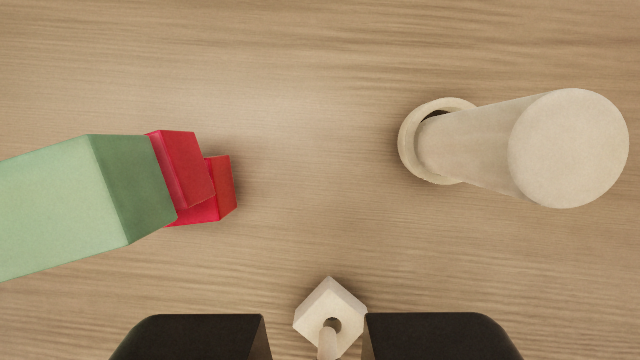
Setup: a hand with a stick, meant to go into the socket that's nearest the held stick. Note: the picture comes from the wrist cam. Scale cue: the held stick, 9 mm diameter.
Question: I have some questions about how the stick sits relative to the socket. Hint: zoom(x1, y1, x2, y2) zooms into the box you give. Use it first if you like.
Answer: zoom(270, 260, 370, 360)
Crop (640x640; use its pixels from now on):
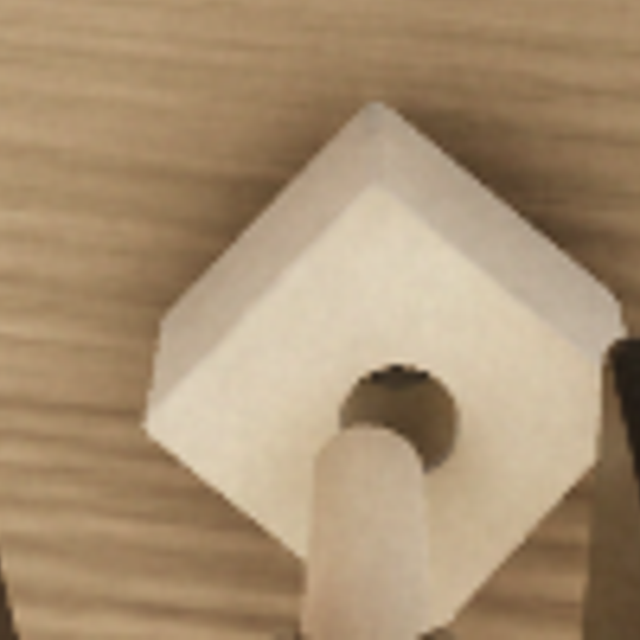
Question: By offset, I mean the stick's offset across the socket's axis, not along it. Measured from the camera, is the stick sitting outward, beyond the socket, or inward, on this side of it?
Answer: Outward
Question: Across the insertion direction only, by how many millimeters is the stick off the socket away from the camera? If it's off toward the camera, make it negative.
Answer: +3.3 mm
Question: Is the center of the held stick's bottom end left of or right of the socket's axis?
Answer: left
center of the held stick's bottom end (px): (367, 475)
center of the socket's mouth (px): (400, 424)
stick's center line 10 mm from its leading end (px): (366, 555)
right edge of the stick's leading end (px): (423, 475)
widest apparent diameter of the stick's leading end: 113 px
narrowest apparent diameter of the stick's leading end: 105 px
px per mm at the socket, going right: 12.4
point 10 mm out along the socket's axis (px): (402, 501)
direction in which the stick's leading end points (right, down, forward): [0.03, -0.12, 0.99]
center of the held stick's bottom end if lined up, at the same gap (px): (400, 437)
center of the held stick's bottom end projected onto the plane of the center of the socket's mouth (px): (367, 462)
